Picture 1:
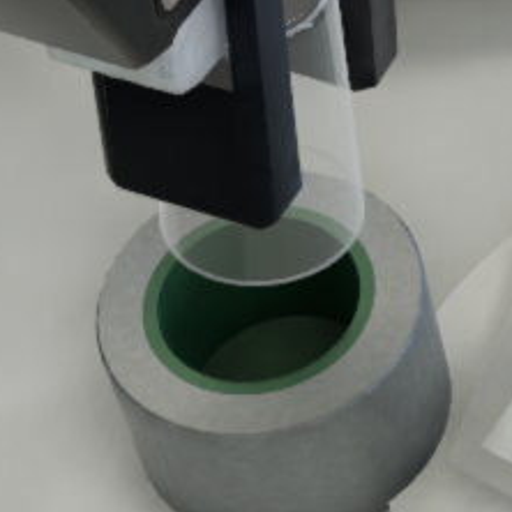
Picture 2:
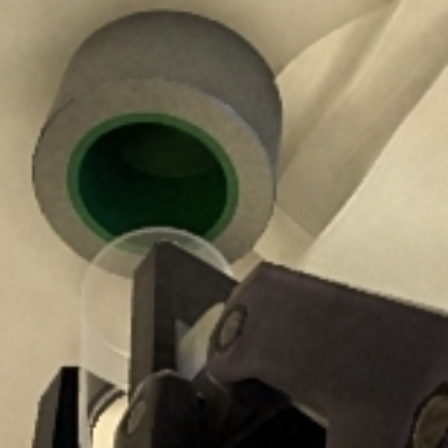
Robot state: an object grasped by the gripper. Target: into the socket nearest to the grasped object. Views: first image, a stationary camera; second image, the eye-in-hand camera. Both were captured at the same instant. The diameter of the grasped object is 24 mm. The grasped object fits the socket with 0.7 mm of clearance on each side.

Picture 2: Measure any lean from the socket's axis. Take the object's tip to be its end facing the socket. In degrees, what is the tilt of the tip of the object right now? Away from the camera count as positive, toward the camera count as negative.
+9°

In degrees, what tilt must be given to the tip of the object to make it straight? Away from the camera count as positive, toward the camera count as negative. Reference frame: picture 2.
-9°

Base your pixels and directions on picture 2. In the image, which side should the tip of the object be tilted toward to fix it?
Right

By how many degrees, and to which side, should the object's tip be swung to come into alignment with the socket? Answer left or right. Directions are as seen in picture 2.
6 degrees, right

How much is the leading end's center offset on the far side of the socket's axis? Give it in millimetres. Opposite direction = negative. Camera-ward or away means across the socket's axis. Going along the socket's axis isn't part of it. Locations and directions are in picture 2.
4

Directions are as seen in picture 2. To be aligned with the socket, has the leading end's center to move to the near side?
yes

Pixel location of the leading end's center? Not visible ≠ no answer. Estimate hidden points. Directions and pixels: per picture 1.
(261, 214)

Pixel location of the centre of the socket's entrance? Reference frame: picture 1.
(257, 298)

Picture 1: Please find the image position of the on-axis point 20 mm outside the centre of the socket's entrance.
(226, 197)

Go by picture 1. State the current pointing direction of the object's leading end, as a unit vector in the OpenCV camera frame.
[0.12, 0.70, 0.70]

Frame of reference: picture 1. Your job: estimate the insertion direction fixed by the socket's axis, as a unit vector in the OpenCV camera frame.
[0.24, 0.59, 0.78]

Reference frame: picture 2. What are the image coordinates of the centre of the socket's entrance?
(152, 186)

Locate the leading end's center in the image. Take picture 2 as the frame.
(159, 296)

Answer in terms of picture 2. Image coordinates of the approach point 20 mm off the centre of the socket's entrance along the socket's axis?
(134, 262)

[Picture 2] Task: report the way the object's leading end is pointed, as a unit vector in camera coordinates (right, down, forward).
[-0.02, -0.31, 0.95]

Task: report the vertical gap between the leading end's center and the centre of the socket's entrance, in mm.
22 mm

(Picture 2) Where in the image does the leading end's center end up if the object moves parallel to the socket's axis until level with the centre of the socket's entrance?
(176, 212)

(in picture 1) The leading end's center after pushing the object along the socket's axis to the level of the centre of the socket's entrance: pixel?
(294, 323)

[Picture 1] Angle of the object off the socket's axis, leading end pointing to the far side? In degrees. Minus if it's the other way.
-7

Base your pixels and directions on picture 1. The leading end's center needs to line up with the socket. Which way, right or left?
left
